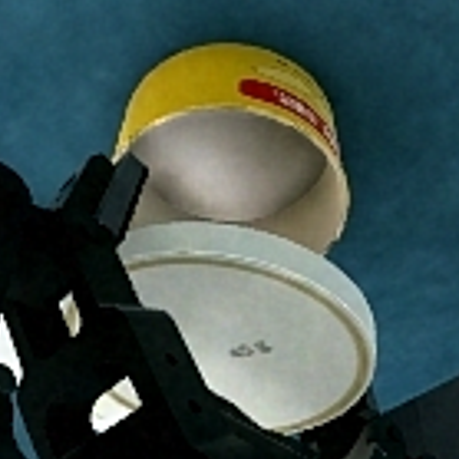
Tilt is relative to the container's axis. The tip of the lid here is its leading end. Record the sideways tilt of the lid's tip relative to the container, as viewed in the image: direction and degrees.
Right, 6°

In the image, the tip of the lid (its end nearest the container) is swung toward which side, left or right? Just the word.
right

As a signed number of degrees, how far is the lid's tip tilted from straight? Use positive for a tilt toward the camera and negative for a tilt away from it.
+2°

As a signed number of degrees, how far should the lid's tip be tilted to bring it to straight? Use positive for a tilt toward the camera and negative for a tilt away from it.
-2°

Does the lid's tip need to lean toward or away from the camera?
It needs to lean away from the camera.
